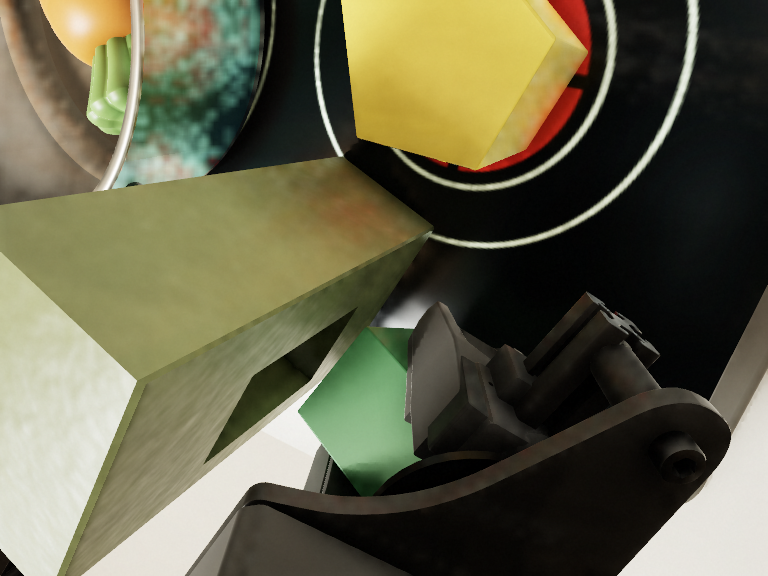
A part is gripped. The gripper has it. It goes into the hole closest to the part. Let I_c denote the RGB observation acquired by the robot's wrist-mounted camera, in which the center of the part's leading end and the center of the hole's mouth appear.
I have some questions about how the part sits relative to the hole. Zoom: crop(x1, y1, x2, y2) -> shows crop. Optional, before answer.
crop(140, 160, 520, 540)
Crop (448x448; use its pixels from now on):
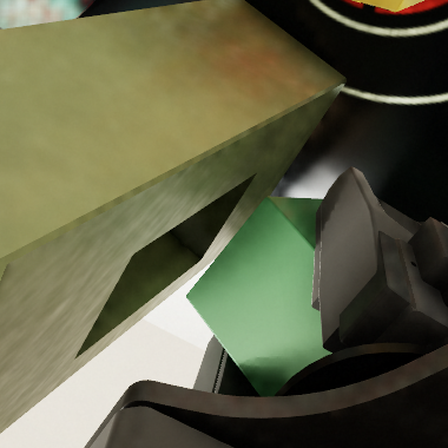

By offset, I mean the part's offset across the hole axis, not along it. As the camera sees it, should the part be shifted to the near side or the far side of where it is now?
the near side

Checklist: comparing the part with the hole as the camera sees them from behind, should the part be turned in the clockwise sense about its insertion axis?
No

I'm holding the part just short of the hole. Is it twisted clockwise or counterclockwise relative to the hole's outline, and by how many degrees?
Clockwise, 14 degrees.

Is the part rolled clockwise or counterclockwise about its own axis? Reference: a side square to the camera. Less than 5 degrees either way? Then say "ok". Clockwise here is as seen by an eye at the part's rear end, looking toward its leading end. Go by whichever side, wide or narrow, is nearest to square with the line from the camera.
Counterclockwise

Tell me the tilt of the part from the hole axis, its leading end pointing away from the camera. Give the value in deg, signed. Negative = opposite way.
13

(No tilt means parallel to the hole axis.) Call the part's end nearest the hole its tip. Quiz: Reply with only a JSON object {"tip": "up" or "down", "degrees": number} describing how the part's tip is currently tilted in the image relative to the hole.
{"tip": "up", "degrees": 9}

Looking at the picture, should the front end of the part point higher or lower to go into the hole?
lower

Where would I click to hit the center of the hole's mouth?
[173, 257]

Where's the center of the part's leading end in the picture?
[277, 242]

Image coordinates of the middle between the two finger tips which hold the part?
[325, 273]

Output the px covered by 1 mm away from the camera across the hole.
1.1

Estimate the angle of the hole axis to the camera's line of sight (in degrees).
78 degrees

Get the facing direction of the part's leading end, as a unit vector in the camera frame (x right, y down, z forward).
[-0.63, -0.65, 0.42]

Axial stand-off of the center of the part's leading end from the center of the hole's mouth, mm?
12.1 mm

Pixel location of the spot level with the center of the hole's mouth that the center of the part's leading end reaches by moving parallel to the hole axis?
[233, 205]
